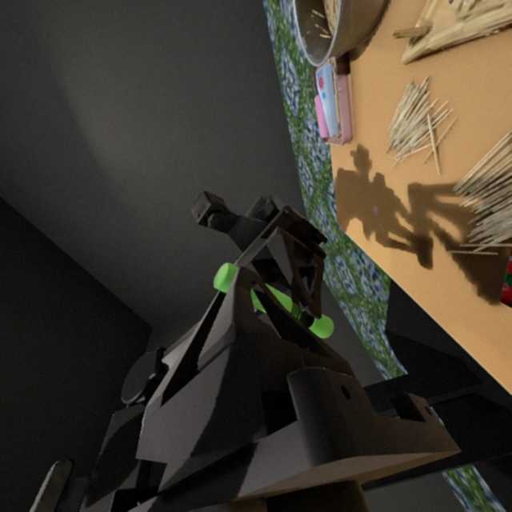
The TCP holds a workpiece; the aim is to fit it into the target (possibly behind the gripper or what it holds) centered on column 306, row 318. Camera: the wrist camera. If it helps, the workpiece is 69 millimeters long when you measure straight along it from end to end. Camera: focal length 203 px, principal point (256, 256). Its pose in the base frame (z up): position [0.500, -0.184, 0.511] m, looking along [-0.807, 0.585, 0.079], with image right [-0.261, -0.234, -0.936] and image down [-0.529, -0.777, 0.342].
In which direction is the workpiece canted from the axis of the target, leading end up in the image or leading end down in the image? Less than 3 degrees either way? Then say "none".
none
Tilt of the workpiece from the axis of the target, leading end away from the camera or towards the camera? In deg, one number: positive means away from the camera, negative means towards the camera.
-2
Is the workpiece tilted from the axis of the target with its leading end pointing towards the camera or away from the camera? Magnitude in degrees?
towards, 2 degrees
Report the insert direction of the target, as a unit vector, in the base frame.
[-0.81, -0.27, -0.53]
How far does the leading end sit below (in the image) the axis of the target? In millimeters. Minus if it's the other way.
0
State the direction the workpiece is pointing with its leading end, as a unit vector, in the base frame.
[-0.79, -0.32, -0.52]
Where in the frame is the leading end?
(292, 312)
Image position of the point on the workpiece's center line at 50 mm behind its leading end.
(243, 286)
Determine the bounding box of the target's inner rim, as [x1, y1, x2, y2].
[299, 309, 314, 328]
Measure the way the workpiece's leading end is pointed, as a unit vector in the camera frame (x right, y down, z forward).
[0.77, 0.49, 0.42]
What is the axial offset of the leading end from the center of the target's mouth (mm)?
17 mm
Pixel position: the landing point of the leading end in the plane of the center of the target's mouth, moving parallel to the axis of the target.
(306, 319)
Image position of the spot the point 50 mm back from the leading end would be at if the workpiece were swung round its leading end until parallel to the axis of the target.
(243, 289)
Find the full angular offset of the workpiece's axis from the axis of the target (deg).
3 degrees
